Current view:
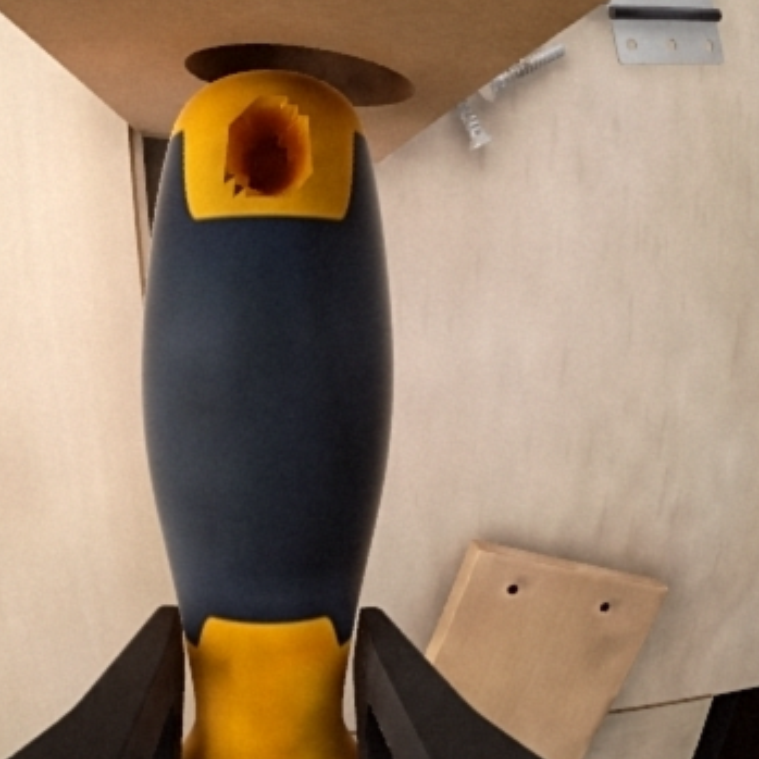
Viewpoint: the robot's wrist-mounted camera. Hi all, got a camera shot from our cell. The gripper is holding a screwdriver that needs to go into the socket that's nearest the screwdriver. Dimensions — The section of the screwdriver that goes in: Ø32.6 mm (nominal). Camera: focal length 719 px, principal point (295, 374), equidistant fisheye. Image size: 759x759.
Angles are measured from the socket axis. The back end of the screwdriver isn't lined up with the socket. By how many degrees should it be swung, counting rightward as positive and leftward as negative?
-6.4°
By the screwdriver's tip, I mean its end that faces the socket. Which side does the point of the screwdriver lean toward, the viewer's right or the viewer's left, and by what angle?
The viewer's left, 6.4°
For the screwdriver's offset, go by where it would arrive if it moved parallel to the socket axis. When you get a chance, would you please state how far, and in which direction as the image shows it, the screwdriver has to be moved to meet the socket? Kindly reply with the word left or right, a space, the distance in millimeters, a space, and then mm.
right 4.2 mm
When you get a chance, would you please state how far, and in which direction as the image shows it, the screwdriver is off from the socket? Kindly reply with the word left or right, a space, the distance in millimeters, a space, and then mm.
left 4.2 mm
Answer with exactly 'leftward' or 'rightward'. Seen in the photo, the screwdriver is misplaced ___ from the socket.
leftward
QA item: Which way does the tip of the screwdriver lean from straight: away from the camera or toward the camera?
The tip leans 8.1° away from the camera.
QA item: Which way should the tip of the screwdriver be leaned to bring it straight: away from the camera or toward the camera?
The tip should be leaned 8.1° toward the camera.
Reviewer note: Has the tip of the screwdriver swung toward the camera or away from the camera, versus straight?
The tip has swung 8.1° away from the camera.
